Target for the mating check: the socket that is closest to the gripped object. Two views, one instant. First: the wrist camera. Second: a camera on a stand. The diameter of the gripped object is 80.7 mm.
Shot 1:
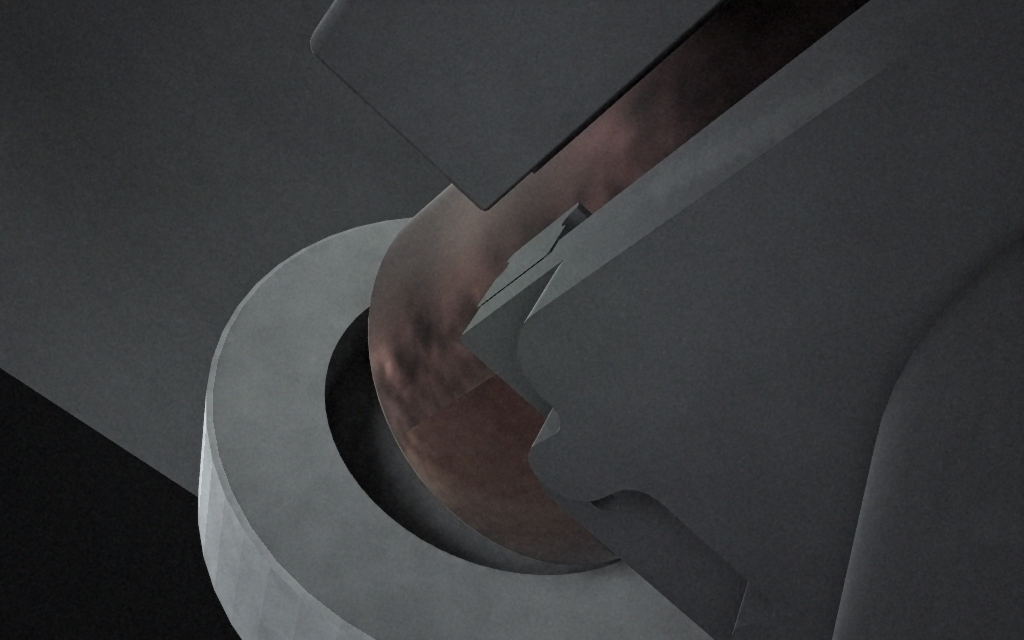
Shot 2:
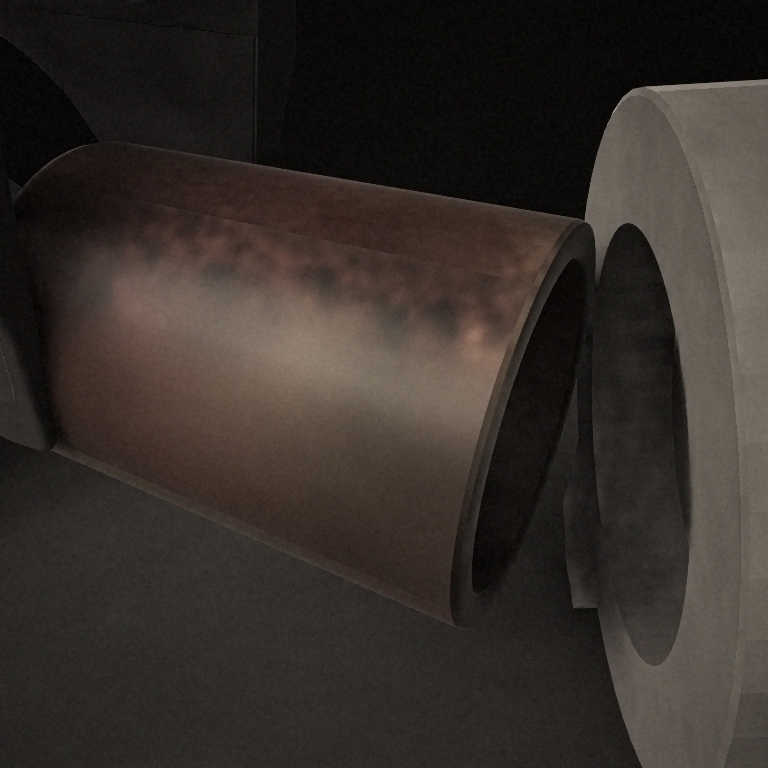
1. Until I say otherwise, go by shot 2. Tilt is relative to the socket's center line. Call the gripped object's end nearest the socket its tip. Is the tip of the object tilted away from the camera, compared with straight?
No

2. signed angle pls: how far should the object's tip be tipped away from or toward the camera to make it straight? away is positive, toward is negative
+16°

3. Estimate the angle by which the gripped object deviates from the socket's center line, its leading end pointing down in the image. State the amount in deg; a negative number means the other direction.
+19

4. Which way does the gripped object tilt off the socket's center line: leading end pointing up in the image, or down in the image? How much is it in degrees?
19° down

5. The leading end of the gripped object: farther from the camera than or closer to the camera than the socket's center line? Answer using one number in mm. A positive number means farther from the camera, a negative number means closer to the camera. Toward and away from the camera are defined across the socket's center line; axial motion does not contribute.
+2

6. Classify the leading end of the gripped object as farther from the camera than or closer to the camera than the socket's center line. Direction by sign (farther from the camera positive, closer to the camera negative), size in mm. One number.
+2

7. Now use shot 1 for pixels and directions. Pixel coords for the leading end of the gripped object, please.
[548, 365]

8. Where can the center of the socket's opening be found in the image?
[514, 407]

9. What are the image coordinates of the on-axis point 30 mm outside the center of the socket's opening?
[554, 310]

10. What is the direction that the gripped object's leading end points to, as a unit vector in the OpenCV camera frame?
[-0.53, 0.38, 0.76]

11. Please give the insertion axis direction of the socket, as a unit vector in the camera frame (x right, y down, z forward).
[-0.26, 0.69, 0.67]

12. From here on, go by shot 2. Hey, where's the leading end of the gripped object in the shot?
[535, 428]

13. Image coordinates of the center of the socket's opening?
[630, 441]

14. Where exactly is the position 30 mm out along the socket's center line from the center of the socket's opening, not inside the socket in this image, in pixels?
[471, 447]

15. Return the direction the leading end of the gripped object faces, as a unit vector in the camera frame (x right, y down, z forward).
[0.91, 0.27, -0.32]

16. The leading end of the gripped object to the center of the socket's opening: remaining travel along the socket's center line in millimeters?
17 mm

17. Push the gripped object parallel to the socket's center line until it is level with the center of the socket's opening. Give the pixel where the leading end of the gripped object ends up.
[626, 424]

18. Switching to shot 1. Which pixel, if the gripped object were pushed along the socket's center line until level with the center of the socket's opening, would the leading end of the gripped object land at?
[525, 419]
